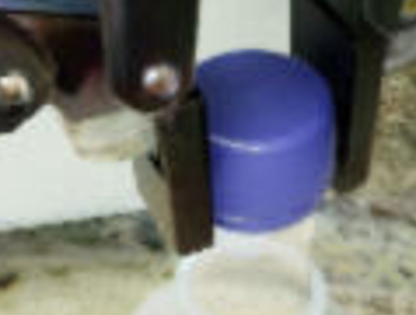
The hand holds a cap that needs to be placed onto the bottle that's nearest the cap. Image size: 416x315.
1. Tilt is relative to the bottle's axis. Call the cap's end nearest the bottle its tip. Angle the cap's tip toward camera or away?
toward
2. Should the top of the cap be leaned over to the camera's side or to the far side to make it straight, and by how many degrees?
To the far side, 10 degrees.
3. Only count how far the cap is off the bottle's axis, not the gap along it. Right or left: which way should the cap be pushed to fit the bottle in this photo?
It should be pushed to the right.
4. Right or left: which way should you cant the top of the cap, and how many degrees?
Right, 6 degrees
